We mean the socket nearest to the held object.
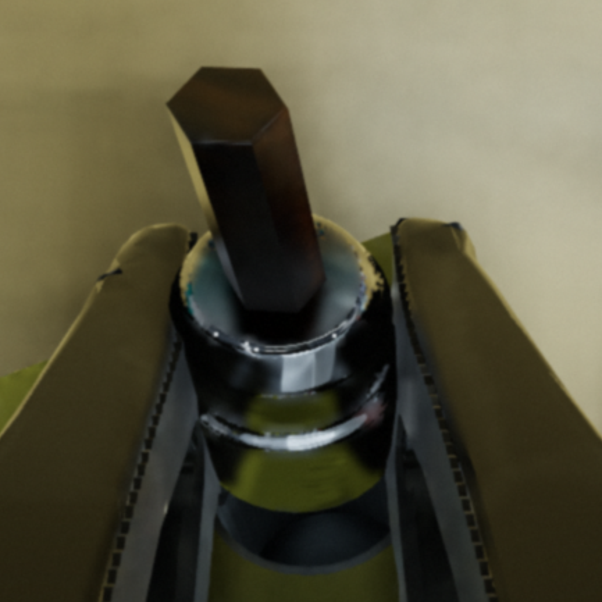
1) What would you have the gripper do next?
Swing the held object's back end 2 deg left and 4 deg to the far side, pivoting on its leading end. Then slide it straight in.

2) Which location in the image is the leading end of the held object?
(296, 424)

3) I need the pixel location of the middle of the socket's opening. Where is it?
(308, 476)

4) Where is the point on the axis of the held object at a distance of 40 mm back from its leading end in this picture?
(242, 141)

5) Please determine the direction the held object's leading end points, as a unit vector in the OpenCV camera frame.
[0.03, 0.49, 0.87]

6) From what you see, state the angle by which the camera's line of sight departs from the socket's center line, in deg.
24 deg

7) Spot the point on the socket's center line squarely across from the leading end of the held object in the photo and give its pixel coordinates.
(292, 424)

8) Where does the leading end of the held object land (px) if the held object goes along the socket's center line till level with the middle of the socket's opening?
(311, 476)
